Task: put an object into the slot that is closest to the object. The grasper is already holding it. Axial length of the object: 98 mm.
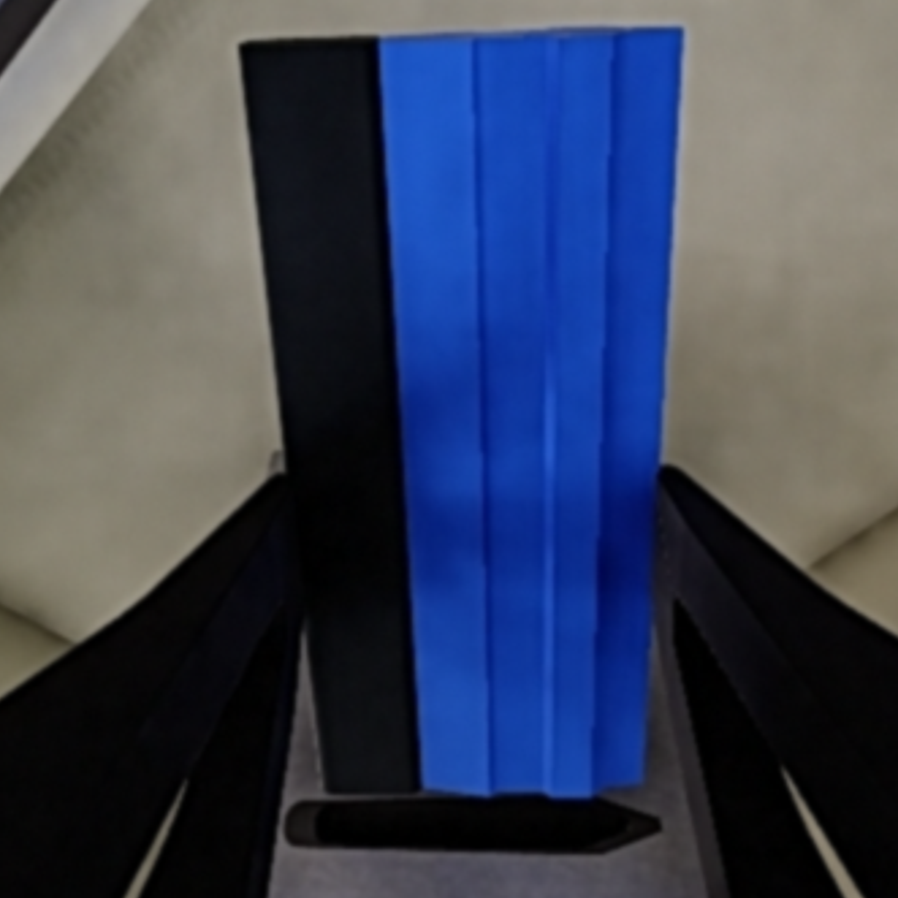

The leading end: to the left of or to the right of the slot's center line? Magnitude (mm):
right, 1.3 mm
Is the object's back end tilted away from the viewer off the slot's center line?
yes
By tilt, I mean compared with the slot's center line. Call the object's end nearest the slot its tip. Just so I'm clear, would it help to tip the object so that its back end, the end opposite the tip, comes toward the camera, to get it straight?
Yes
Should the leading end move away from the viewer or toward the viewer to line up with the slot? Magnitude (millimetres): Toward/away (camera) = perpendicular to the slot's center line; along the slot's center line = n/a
away, 0.7 mm
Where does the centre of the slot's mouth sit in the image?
(470, 824)
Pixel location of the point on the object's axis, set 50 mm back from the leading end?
(470, 460)
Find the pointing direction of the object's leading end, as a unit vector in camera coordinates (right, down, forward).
[0.04, 0.94, 0.35]
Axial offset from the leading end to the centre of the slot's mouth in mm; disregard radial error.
11.2 mm
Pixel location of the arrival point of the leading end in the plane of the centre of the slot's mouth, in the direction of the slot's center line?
(480, 829)
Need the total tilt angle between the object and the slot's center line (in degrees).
7°
